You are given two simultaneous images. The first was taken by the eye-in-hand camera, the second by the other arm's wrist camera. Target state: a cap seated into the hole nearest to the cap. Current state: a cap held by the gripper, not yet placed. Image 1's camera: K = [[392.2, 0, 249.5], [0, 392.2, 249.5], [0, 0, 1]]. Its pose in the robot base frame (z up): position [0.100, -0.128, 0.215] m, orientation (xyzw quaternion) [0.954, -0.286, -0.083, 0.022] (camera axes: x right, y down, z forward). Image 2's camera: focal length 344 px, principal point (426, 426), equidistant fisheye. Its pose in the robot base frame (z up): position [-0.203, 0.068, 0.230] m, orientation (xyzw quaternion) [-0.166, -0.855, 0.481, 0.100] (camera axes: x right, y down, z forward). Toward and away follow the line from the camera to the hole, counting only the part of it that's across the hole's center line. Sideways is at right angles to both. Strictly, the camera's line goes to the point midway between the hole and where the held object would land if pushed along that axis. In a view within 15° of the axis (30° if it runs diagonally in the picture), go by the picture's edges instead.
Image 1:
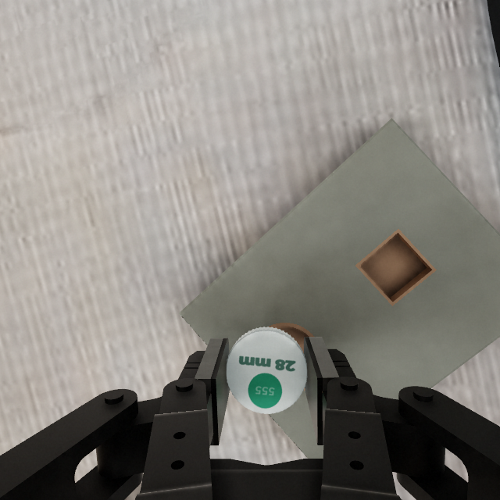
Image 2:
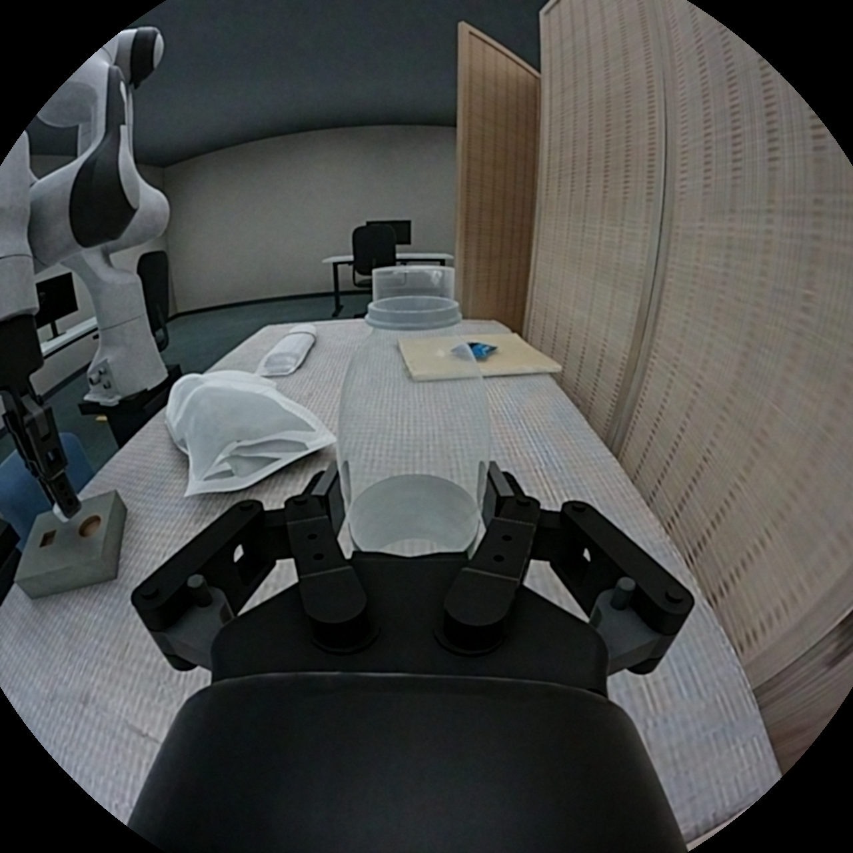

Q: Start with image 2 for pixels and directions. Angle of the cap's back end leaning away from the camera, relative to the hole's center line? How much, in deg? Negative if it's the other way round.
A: 3
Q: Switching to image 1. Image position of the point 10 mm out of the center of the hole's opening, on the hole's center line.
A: (284, 366)
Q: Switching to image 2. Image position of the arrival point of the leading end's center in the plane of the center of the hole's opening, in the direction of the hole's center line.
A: (86, 533)
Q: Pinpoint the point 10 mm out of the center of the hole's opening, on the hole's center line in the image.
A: (84, 518)
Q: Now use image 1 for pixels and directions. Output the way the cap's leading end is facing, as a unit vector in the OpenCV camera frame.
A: [0.04, 0.16, 0.99]
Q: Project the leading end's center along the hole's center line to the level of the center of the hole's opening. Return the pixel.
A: (273, 340)
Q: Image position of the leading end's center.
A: (266, 365)
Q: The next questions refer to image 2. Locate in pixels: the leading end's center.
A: (70, 508)
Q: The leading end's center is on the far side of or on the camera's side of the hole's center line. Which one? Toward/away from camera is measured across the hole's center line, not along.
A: camera's side
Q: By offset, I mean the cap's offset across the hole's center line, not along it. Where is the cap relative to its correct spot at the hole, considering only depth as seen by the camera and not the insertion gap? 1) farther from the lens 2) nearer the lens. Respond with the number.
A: 2
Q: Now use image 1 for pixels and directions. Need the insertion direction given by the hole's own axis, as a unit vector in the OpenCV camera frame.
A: [0.15, -0.09, 0.99]
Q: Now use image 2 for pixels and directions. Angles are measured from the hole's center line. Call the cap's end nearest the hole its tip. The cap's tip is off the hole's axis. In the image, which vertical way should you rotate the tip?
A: Down
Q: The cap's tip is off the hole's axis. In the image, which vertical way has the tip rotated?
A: Up
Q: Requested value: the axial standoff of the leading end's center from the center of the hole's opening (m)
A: 0.032 m
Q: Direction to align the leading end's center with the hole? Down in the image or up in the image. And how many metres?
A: up, 0.008 m
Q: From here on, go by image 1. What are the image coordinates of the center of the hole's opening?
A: (285, 358)
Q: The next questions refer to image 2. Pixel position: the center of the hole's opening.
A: (89, 525)
